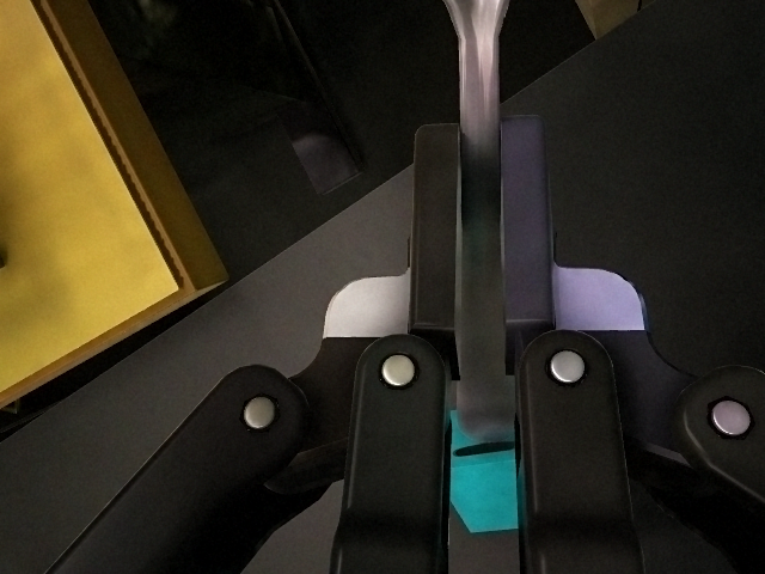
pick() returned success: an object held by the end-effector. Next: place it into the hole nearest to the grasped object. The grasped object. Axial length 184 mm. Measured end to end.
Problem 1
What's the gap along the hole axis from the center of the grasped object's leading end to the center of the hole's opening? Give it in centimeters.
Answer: 0.32 cm
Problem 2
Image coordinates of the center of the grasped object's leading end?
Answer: (488, 440)
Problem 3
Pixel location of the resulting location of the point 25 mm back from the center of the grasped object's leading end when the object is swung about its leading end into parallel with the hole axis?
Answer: (457, 381)
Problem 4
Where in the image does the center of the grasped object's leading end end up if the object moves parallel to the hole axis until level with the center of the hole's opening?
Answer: (491, 447)
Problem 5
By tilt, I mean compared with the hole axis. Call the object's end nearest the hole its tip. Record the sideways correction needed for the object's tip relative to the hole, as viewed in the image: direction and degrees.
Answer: Right, 12°
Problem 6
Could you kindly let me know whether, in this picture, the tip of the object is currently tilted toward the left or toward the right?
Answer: The tip is tilted toward the left.
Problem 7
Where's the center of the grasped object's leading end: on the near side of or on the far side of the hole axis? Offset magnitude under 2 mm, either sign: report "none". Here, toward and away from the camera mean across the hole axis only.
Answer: none
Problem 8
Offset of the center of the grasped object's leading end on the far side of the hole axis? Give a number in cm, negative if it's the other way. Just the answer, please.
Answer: -0.07
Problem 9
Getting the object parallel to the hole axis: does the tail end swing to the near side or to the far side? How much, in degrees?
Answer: far side, 10°
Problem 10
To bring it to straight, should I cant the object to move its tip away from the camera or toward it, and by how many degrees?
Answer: Tip toward the camera, 10°
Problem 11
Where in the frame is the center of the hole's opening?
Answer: (484, 448)
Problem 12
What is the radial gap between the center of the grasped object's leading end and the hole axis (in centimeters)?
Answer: 0.19 cm
